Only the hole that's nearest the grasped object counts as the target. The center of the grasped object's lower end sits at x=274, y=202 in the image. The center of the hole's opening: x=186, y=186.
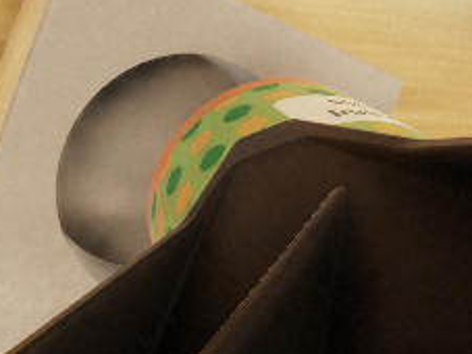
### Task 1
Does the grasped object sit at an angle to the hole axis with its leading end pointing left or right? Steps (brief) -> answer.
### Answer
Leading end at x=274, y=202
10 mm back along its center line: x=289, y=219
If it were straight, that would be at x=294, y=215
The difference has a component of 5.1 px left
At about 4.0 px/mm, that's 5.1 / 4.0 = 1.3 mm
Its back end leans asin(1.3 / 10) = 7° that way, so its leading end points right
=> Right

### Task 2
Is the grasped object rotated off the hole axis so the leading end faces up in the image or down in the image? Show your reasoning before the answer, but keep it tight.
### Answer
Leading end at x=274, y=202
10 mm back along its center line: x=289, y=219
If it were straight, that would be at x=294, y=215
The difference has a component of 3.7 px down in the image
At about 4.22 px/mm, that's 3.7 / 4.22 = 0.9 mm
Its back end leans asin(0.9 / 10) = 5° that way, so its leading end points up in the image
=> Up

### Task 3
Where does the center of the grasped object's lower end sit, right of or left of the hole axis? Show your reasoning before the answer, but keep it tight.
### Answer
Leading end at x=274, y=202, hole at x=186, y=186
Gap along the axis ≈ 12.0 mm
Pushed straight in, it lands at x=252, y=189
Its miss has a component of 66.1 px right
Scale that way ≈ 3.8 px/mm
Offset = 66.1 / 3.8 = 17.4 mm
=> Right

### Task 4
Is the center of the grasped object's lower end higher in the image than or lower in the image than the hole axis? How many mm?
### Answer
3.3 mm lower
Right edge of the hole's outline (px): x=302, y=169
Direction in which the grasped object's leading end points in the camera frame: [-0.35, -0.26, 0.90]
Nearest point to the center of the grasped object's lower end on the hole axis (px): x=205, y=199
